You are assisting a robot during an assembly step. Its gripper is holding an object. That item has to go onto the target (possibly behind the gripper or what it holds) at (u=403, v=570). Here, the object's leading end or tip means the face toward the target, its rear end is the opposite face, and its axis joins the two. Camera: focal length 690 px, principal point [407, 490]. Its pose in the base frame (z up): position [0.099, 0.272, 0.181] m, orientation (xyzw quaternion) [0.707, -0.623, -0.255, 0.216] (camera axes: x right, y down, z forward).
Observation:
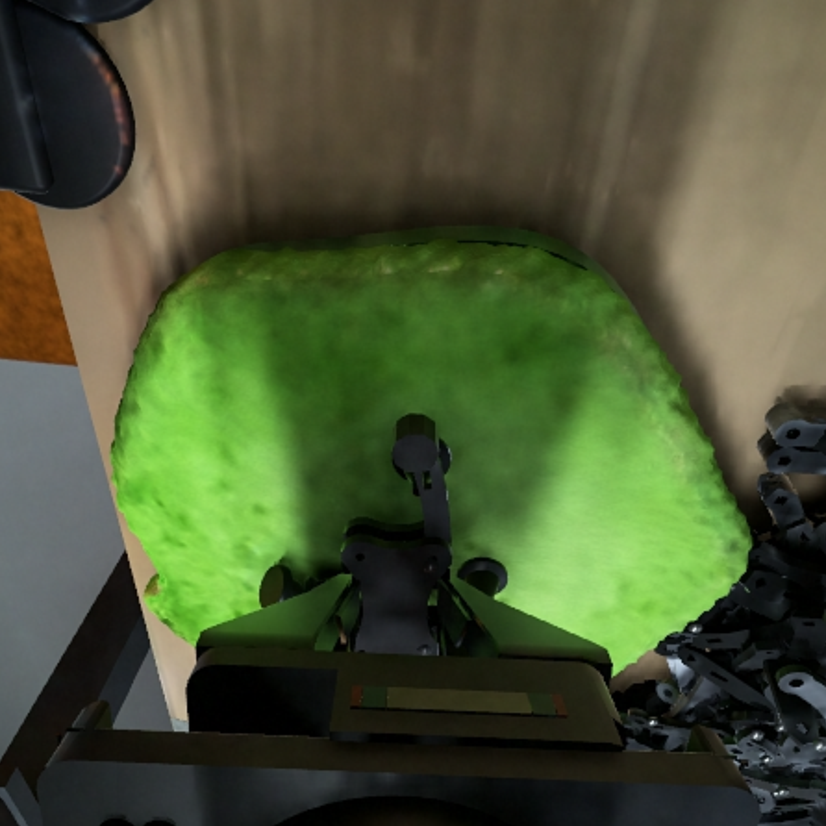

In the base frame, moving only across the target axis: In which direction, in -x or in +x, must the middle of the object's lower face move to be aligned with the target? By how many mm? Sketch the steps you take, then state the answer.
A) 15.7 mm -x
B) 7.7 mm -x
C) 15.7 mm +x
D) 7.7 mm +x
Move right ≈ 1.5 mm, along [-0.01, -1.00, 0.00]
Move away from the camera ≈ 7.7 mm, along [-1.00, 0.01, 0.00]
x: 1.5 × -0.01 + 7.7 × -1.0 = -7.7 mm
Answer: B

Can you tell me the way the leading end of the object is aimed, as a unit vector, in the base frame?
[-0.02, 0.08, -1.00]

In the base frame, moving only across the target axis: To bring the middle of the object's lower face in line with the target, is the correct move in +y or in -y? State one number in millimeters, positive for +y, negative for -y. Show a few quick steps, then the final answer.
Move right ≈ 1.5 mm, along [-0.01, -1.00, 0.00]
Move away from the camera ≈ 7.7 mm, along [-1.00, 0.01, 0.00]
y: 1.5 × -1.0 + 7.7 × 0.01 = -1.4 mm
Answer: -1.4

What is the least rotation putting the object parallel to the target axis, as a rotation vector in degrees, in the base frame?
[-4, -1, 0]

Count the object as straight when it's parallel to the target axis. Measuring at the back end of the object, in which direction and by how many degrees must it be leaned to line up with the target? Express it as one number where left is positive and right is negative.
+4°

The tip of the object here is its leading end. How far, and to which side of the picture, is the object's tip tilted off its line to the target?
4° to the left

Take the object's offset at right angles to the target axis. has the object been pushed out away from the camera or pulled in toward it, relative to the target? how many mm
pulled in toward the camera, 7.7 mm

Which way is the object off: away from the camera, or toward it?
toward

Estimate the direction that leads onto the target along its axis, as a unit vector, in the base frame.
[0.00, 0.00, -1.00]

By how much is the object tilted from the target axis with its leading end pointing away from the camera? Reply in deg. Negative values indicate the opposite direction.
1
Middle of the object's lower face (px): [396, 583]
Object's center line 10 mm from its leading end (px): [395, 609]
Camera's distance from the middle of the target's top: 21.5 cm
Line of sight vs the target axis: 46°
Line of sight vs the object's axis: 46°
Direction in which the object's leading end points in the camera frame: [0.01, -0.62, 0.79]
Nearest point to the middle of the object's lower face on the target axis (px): [398, 602]
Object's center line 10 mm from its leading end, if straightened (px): [392, 609]
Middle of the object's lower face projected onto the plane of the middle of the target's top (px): [400, 551]
